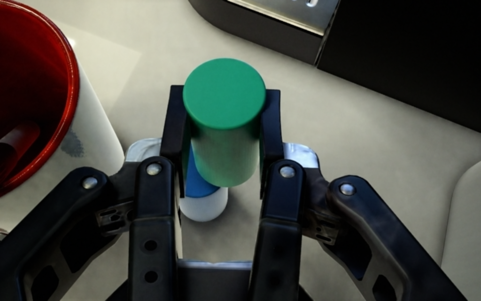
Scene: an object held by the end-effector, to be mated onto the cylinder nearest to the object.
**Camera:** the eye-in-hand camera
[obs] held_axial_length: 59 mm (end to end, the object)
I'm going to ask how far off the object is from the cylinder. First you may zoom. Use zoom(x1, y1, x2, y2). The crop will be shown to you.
zoom(100, 70, 310, 280)
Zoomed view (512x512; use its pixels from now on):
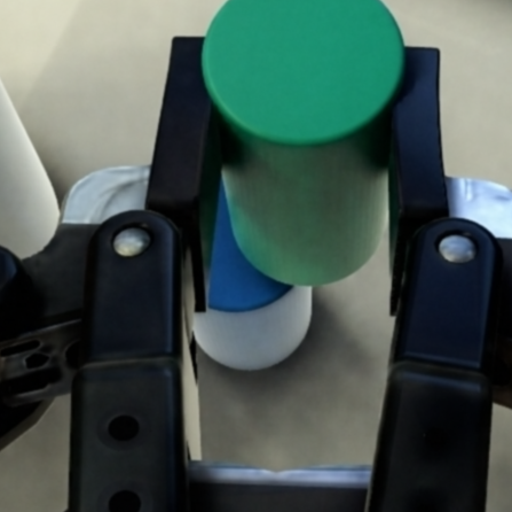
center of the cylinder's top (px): (236, 236)
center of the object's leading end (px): (309, 214)
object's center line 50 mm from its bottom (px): (304, 84)
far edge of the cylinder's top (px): (229, 164)
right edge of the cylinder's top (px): (312, 228)
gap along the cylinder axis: 5.9 mm
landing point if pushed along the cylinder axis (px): (309, 224)
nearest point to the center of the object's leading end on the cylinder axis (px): (234, 227)
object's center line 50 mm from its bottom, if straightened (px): (307, 110)
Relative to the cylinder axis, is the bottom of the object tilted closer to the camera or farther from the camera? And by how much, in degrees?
closer, 5 degrees
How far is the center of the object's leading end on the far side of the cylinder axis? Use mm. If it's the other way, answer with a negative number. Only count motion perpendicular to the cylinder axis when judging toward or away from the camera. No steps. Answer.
0.8
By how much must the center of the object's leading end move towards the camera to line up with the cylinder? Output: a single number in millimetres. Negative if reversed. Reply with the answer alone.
0.8
